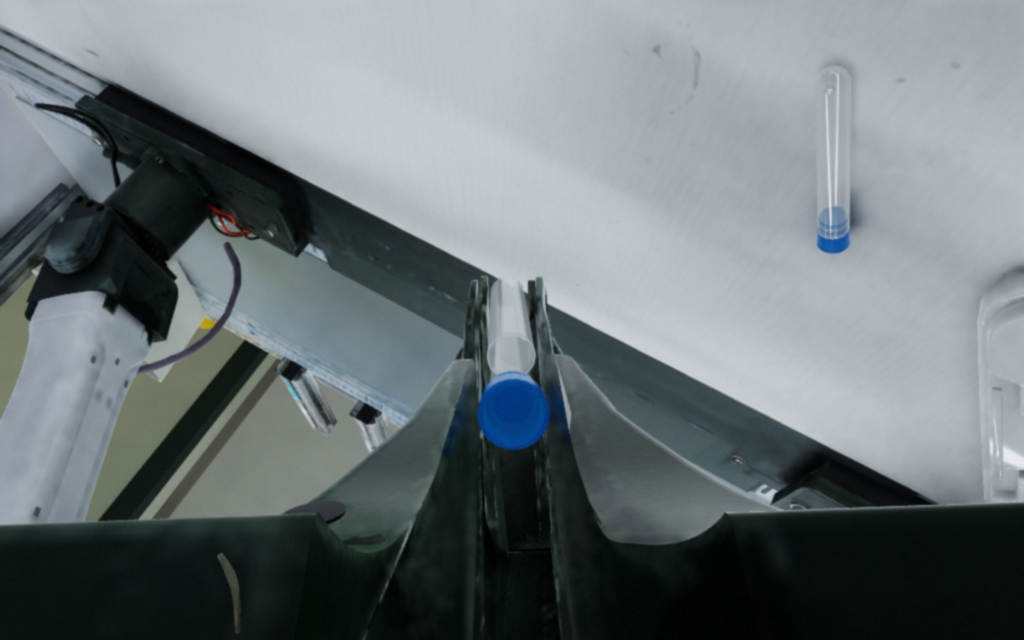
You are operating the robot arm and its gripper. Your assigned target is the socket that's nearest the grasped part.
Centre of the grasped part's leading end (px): (512, 396)
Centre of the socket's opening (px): (511, 356)
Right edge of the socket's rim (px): (534, 354)
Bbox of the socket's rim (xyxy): [488, 334, 533, 377]
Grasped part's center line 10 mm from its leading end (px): (513, 406)
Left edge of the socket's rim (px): (488, 357)
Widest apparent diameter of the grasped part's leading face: 54 px
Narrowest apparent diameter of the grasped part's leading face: 53 px
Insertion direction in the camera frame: [-0.02, -0.26, 0.97]
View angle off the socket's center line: 18°
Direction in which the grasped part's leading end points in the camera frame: [-0.01, -0.09, 1.00]
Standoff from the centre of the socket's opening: 35.2 mm
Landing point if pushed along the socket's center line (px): (509, 345)
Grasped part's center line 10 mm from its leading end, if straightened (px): (513, 415)
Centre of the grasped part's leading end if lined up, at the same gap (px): (514, 409)
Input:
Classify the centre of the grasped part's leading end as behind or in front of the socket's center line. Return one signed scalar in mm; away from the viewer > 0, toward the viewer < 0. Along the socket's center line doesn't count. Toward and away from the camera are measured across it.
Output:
-2.8
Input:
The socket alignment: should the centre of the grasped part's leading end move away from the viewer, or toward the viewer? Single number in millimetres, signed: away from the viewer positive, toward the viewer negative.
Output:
+2.8
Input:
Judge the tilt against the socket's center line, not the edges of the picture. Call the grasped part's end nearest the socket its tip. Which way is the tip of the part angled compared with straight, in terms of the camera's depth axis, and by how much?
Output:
Away from the camera, 10°
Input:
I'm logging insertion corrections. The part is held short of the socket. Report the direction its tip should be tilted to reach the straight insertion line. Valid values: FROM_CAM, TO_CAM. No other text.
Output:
TO_CAM
